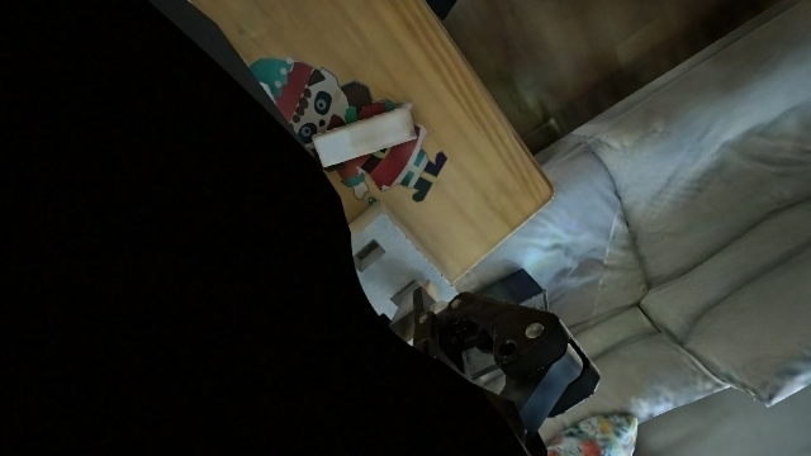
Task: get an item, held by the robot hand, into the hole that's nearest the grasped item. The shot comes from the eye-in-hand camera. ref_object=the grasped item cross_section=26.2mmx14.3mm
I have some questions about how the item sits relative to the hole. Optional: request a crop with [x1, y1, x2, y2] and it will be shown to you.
[350, 230, 530, 410]
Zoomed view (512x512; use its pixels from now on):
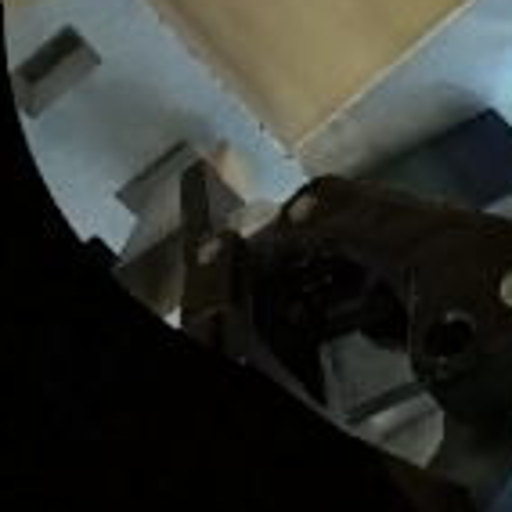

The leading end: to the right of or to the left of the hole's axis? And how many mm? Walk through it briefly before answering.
Leading end at (204, 182), hole at (163, 182)
Gap along the axis ≈ 4.2 mm
Pushed straight in, it lands at (202, 174)
Its miss has a component of 39.1 px to the right
Scale that way ≈ 3.36 px/mm
Offset = 39.1 / 3.36 = 11.6 mm
=> 11.6 mm right

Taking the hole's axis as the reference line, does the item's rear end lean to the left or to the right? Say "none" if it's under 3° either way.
Left

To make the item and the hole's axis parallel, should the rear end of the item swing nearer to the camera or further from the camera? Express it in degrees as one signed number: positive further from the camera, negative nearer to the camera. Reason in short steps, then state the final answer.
Leading end at (204, 182)
50 mm back along its center line: (185, 235)
If it were straight, that would be at (244, 294)
The difference has a component of 62.2 px nearer to the camera
At about 3.39 px/mm, that's 62.2 / 3.39 = 18.3 mm
Its rear end leans asin(18.3 / 50) = 21° that way, so its leading end points further from the camera
=> 21

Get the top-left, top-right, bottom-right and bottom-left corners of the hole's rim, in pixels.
(112, 195), (182, 138), (214, 170), (145, 225)

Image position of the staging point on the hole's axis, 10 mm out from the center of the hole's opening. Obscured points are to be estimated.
(168, 201)

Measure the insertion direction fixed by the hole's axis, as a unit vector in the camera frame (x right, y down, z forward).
[-0.14, -0.34, 0.93]

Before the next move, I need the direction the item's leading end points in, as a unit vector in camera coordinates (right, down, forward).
[0.14, -0.04, 0.99]
